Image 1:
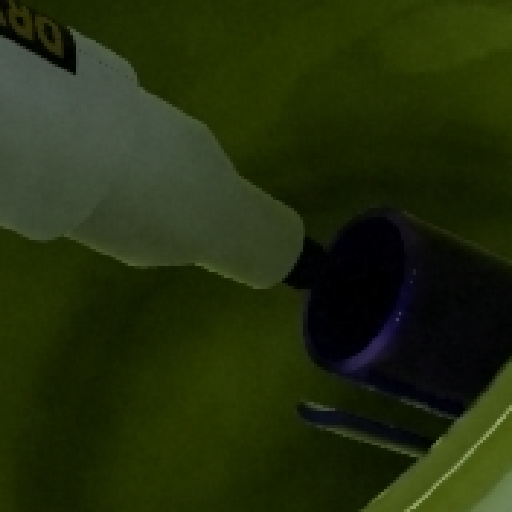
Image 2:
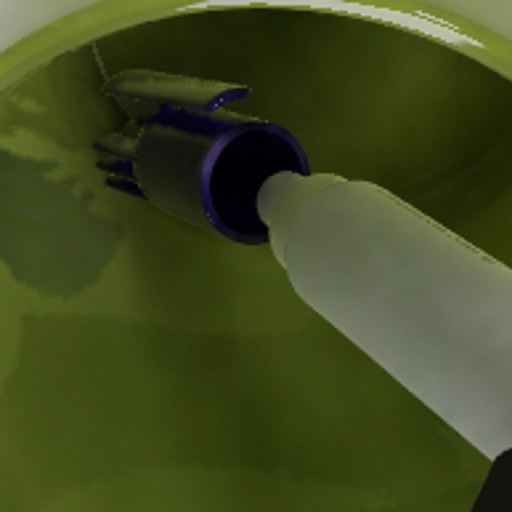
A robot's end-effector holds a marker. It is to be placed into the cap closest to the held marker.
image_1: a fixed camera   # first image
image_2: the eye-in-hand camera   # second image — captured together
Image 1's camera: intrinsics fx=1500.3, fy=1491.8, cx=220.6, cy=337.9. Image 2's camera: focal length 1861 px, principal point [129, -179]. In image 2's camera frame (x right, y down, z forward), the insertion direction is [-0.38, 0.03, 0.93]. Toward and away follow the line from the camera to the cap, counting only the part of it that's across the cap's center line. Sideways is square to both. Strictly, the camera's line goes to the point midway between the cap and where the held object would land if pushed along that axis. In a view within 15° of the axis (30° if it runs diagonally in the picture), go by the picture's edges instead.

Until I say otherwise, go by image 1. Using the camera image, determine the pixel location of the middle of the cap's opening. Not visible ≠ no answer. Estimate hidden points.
[355, 288]
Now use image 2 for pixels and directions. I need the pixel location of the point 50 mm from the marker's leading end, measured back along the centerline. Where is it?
[429, 308]
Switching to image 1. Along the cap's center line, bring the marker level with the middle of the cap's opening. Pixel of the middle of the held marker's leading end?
[355, 289]
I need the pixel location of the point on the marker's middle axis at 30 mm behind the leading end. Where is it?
[56, 138]
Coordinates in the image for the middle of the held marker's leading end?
[334, 280]
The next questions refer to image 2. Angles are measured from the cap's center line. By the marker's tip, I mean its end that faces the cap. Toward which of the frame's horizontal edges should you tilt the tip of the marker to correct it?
Toward the bottom edge
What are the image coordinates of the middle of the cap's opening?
[257, 183]
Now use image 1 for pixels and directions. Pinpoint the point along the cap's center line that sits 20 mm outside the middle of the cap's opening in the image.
[161, 208]
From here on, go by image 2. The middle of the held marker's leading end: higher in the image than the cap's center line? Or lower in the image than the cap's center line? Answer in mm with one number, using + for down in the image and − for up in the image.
0
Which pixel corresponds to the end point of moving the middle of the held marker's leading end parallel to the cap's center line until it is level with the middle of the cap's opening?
[256, 183]
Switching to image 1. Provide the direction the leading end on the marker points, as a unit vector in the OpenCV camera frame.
[0.73, 0.32, 0.61]
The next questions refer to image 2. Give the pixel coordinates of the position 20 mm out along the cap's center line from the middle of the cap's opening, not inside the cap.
[333, 208]
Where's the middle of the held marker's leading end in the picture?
[264, 185]
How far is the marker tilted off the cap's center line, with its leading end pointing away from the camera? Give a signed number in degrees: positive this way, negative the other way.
5
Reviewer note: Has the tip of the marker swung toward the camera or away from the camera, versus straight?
The tip has swung 5° away from the camera.
